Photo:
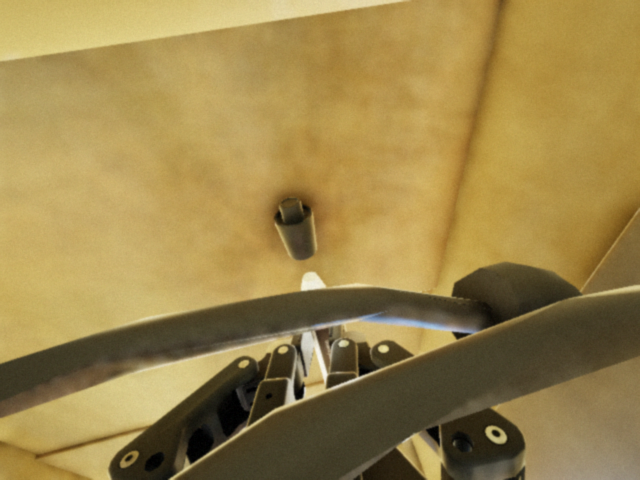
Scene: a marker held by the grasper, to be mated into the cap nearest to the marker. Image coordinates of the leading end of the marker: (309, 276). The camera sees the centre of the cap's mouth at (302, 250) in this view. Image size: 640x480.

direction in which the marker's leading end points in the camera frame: [-0.17, -0.82, -0.55]
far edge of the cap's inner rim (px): (300, 242)
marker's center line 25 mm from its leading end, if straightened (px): (317, 305)
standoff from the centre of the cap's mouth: 12 mm
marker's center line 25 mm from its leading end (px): (318, 308)
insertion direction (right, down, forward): [-0.16, -0.77, -0.62]

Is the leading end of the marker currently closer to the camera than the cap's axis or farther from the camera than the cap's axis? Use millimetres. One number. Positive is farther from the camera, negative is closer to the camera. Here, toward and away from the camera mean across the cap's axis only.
-9

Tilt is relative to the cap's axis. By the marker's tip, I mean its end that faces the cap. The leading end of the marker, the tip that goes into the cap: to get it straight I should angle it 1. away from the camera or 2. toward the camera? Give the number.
2

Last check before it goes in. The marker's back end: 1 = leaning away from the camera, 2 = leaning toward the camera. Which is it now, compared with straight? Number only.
2
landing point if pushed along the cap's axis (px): (305, 260)
